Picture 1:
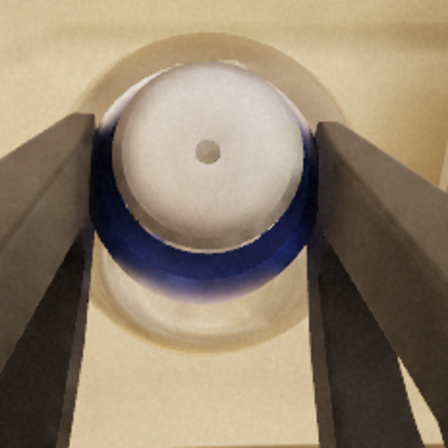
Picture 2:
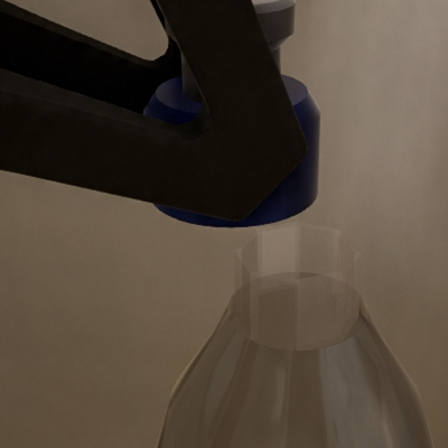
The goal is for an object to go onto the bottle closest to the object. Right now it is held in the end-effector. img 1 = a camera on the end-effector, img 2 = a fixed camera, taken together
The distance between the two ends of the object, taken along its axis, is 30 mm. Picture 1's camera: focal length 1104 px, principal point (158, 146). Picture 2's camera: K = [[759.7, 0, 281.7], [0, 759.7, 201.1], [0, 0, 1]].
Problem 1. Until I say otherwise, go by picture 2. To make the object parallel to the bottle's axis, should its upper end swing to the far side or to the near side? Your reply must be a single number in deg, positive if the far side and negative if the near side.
+1
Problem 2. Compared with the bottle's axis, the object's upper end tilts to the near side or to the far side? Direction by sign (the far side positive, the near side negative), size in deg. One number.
-1
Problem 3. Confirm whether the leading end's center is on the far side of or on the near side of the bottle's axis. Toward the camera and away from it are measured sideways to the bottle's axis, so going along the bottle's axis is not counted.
near side
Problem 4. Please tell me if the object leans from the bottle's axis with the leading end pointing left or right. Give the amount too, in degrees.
0°
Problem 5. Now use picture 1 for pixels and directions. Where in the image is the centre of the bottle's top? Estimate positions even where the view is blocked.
(211, 132)
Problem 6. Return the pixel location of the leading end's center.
(201, 195)
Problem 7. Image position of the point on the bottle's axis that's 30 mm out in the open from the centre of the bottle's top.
(217, 78)
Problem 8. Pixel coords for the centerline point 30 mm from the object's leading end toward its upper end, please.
(207, 152)
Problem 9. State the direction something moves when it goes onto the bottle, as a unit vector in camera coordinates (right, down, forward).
[0.03, 0.18, 0.98]
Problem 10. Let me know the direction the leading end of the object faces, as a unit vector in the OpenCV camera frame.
[0.02, 0.18, 0.98]
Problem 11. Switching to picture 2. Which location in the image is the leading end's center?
(234, 188)
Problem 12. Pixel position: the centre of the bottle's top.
(298, 250)
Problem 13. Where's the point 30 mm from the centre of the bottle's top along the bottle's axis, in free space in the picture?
(300, 74)
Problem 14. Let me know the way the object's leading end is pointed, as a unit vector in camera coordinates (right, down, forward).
[-0.01, 0.90, 0.44]
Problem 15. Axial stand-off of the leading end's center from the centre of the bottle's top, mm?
12 mm
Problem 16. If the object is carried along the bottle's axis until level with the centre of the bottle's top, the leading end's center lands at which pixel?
(235, 255)
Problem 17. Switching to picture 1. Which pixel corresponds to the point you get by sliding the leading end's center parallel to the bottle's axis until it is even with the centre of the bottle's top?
(200, 208)
